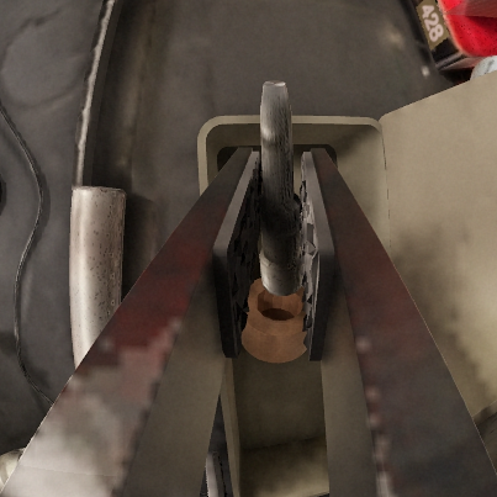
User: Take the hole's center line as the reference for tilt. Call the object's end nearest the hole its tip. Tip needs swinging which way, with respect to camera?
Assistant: Toward the camera.

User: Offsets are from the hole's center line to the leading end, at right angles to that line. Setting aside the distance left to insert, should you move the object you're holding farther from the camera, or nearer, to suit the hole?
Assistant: Farther

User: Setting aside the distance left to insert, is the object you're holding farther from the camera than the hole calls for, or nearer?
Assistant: Nearer

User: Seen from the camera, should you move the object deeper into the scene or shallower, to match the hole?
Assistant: Deeper

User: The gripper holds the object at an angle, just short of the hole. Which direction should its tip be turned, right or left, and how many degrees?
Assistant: Left, 5 degrees

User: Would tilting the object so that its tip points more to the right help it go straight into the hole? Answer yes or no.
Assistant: no

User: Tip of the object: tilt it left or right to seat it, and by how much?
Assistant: Left by 5°
